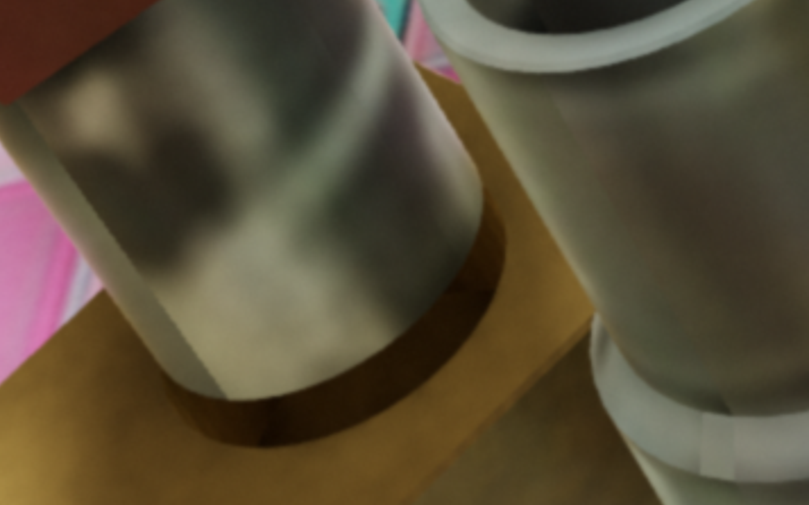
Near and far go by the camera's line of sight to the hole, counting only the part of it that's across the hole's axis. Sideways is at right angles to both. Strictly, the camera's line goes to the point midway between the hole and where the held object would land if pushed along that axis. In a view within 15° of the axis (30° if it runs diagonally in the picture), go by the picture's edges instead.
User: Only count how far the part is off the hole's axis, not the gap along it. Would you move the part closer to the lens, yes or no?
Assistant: Yes
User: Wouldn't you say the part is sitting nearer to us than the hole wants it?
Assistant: No
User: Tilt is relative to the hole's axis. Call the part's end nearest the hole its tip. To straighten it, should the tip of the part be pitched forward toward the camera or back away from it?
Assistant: The tip should be pitched back away from the camera.
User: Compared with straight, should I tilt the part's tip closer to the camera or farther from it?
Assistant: Farther from the camera.
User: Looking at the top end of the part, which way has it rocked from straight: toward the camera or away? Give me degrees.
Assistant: Away from the camera, 2°
